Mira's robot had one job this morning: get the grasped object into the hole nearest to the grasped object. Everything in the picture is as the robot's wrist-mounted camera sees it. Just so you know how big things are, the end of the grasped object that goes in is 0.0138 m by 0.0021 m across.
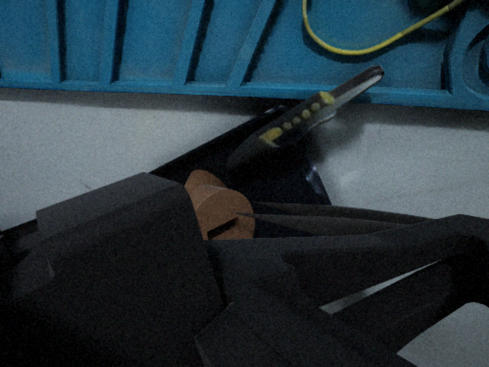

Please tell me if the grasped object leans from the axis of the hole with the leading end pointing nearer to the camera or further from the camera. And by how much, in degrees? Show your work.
If it were straight, the grasped object would be seen about 42° from end-on
It's seen about 48° from end-on
Its rear end leans 48 - 42 = 6° further from the camera, so its leading end points nearer to the camera
Final answer: Nearer, 6°
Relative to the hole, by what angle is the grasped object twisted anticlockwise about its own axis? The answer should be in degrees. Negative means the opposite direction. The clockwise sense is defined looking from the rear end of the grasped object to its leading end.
0
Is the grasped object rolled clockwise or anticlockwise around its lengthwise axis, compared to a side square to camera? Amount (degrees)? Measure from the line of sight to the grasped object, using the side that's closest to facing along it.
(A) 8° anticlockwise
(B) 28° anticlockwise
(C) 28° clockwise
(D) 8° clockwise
B
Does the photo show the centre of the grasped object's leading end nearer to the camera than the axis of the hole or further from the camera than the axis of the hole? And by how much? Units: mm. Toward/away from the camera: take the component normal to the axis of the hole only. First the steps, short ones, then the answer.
Leading end at (244, 207), hole at (224, 230)
Gap along the axis ≈ 5.9 mm
Pushed straight in, it lands at (236, 205)
Its miss has a component of 3.4 px further from the camera
Scale that way ≈ 1.58 px/mm
Offset = 3.4 / 1.58 = 2.2 mm
Final answer: Further, 2.2 mm
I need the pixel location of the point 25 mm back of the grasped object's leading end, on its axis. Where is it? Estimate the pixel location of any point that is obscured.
(288, 214)
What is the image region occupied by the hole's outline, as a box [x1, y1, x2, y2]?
[206, 216, 240, 246]
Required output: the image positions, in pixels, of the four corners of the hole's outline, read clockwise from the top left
(206, 232), (238, 216), (240, 229), (209, 246)
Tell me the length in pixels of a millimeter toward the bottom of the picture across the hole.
2.1
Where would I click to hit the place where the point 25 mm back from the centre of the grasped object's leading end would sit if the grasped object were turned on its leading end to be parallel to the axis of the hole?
(283, 218)
